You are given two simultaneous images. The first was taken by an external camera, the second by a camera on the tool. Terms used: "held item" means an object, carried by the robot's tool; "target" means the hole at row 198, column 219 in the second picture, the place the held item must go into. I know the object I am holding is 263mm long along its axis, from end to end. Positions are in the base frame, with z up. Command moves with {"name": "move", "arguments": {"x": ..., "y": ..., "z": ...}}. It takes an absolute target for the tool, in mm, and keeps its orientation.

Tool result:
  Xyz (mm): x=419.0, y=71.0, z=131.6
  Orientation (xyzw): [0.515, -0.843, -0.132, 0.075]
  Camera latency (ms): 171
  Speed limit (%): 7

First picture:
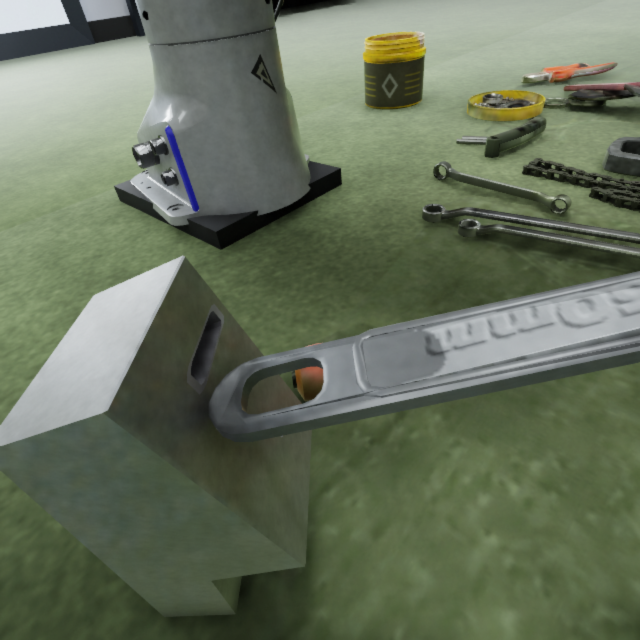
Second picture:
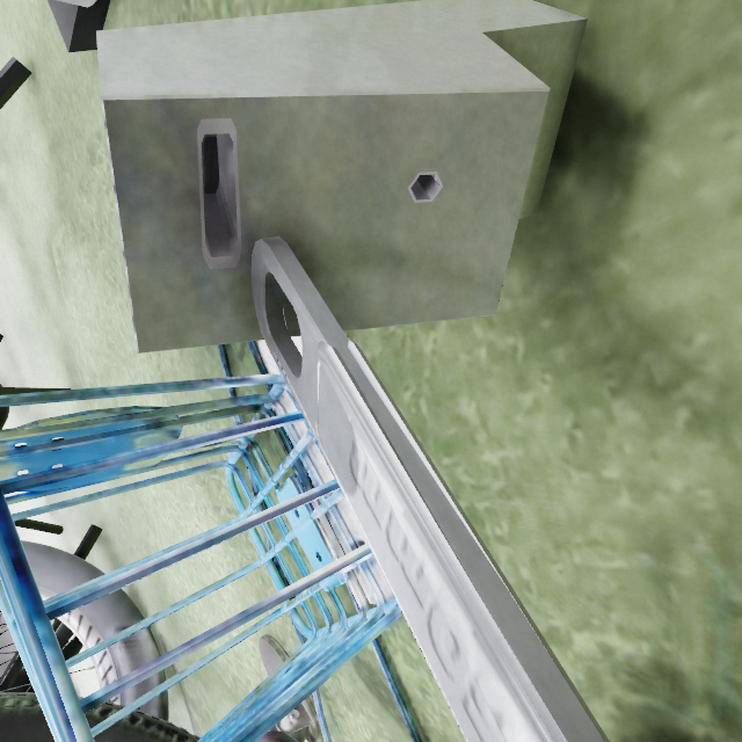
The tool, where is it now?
x=419.0, y=71.0, z=131.6

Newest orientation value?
[0.515, -0.843, -0.132, 0.075]
